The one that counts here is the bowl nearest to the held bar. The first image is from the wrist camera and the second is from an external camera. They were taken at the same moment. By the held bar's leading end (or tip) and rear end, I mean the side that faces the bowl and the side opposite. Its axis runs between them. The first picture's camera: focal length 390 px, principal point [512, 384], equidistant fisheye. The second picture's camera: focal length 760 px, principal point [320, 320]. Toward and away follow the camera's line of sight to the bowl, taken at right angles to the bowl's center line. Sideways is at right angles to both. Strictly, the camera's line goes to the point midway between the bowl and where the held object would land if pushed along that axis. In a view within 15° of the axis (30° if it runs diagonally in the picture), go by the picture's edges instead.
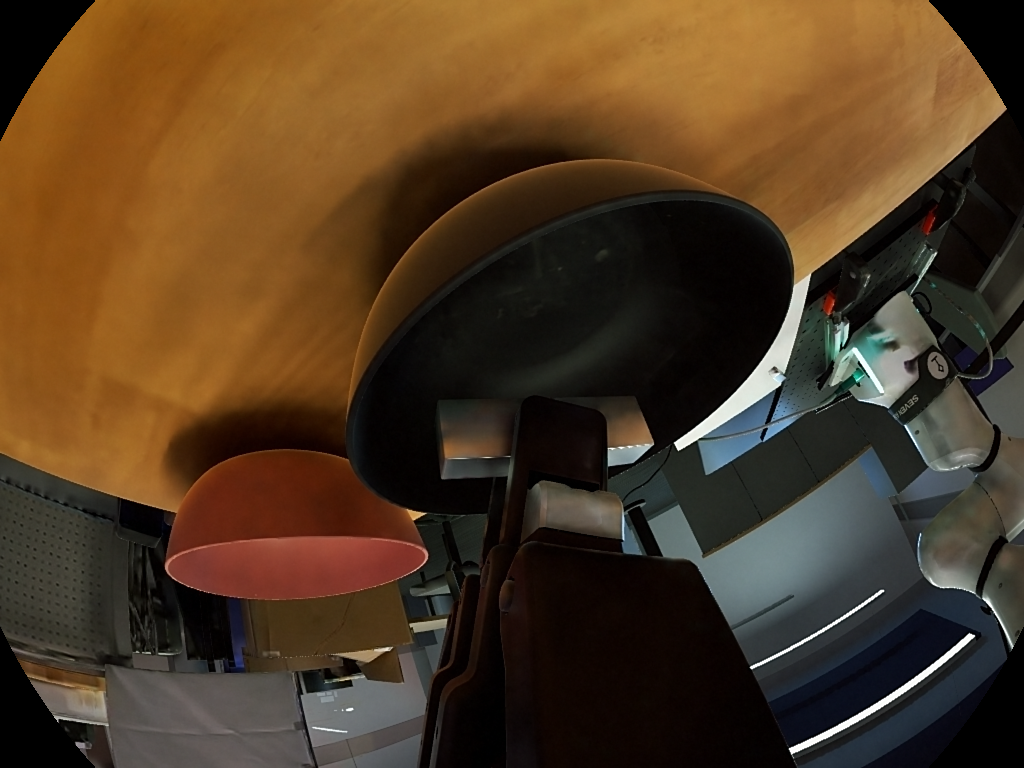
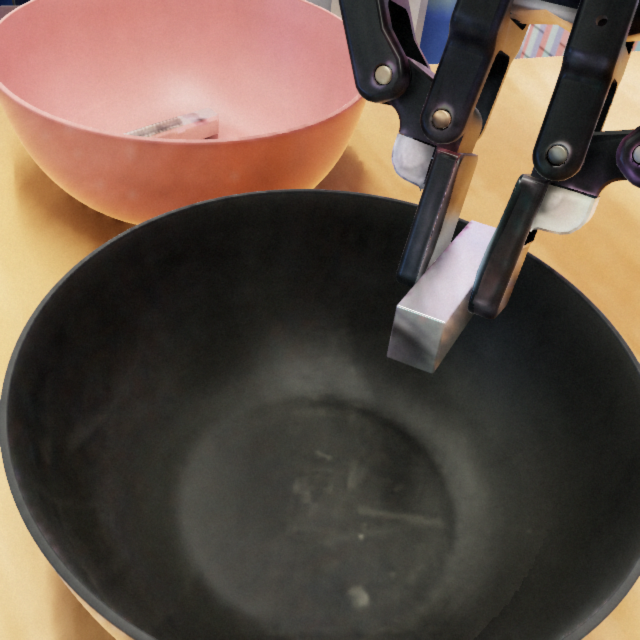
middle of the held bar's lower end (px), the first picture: [539, 409]
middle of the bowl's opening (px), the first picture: [601, 416]
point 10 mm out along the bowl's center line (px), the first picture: [613, 439]
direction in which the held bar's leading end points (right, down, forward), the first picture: [-0.19, -0.82, 0.54]
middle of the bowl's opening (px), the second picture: [341, 367]
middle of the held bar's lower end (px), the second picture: [447, 314]
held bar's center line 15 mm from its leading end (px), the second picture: [458, 269]
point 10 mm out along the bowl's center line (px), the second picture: [345, 340]
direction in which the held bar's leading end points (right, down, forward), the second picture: [-0.10, 0.81, 0.57]
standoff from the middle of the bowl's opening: 3.9 mm
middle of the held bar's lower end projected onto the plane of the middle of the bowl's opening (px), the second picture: [444, 324]
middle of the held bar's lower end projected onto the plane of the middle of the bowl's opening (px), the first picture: [535, 398]
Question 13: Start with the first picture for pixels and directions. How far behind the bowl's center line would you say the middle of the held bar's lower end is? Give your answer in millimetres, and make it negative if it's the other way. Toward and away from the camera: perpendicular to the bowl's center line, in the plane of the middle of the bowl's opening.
-32.2
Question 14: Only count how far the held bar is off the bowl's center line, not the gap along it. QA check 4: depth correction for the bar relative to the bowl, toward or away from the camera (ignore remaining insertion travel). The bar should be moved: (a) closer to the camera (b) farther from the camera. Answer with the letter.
b
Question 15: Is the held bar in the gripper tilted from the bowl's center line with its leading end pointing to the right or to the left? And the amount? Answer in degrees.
right, 8°
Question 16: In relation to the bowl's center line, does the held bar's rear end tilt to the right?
no
